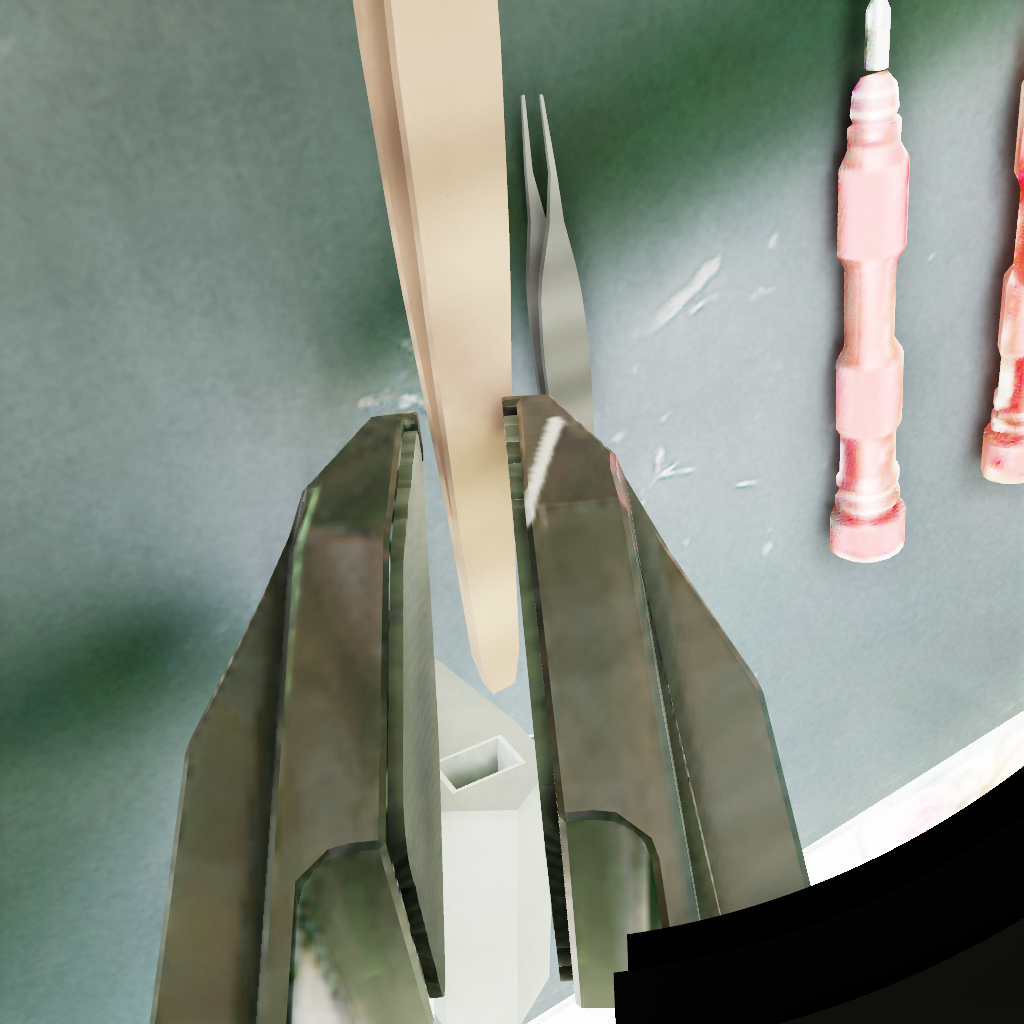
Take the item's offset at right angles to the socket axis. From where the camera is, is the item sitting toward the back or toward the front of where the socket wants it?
back
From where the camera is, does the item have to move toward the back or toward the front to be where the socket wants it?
front
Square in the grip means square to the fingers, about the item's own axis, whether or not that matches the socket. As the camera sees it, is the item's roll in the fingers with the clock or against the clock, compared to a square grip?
against the clock
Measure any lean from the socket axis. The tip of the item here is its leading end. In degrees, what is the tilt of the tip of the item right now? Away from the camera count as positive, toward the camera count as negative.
+11.2°
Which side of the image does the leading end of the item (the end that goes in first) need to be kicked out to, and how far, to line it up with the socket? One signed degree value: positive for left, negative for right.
4.1°
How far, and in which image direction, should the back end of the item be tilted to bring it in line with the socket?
4.1° to the right
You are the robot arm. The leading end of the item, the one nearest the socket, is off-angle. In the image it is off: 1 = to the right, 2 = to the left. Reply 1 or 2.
1
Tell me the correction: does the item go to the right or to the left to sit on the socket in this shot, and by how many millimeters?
To the left, 2.8 millimeters
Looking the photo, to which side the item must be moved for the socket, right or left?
Left
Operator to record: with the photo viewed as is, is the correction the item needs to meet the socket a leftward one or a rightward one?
Leftward
